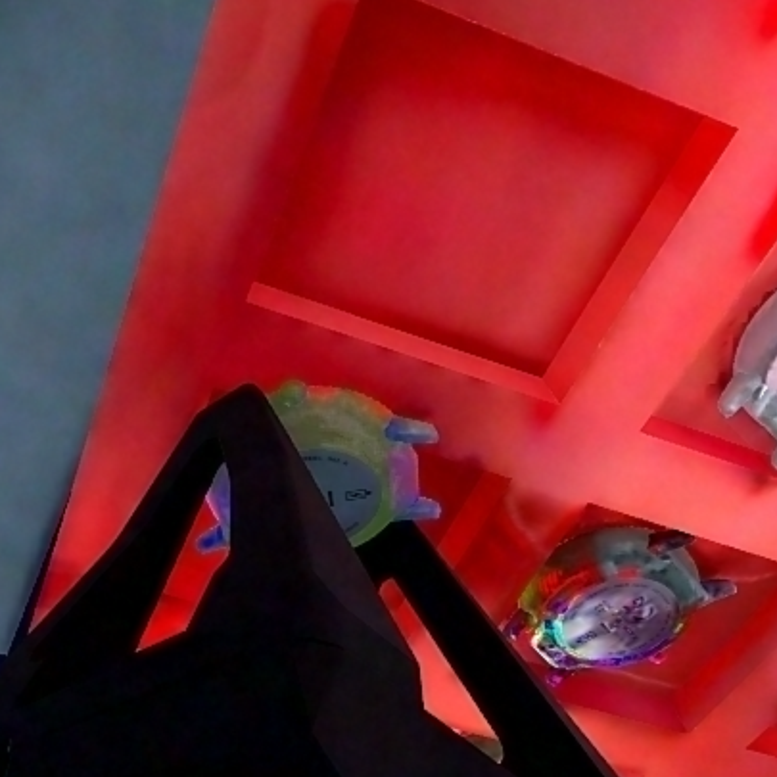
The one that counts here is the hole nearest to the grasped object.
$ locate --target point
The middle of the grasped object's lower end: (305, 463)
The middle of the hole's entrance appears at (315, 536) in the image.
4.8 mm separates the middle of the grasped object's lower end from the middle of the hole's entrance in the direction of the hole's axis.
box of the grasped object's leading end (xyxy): [202, 380, 409, 533]
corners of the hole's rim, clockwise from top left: (213, 385), (513, 478), (396, 657), (137, 588)
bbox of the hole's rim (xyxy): [137, 385, 513, 657]
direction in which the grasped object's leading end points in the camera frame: [-0.03, -0.64, 0.77]
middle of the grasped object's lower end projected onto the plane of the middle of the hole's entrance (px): (304, 450)
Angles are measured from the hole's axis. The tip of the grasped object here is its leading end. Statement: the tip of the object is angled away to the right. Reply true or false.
false
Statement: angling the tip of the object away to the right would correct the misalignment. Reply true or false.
true
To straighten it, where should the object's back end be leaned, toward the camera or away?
It should be leaned toward the camera.
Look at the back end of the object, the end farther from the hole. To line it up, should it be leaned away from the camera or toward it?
Toward it
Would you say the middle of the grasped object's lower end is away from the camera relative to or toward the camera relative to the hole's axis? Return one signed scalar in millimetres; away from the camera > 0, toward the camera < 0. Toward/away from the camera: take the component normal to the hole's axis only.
-23.6
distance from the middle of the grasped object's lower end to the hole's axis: 23.6 mm
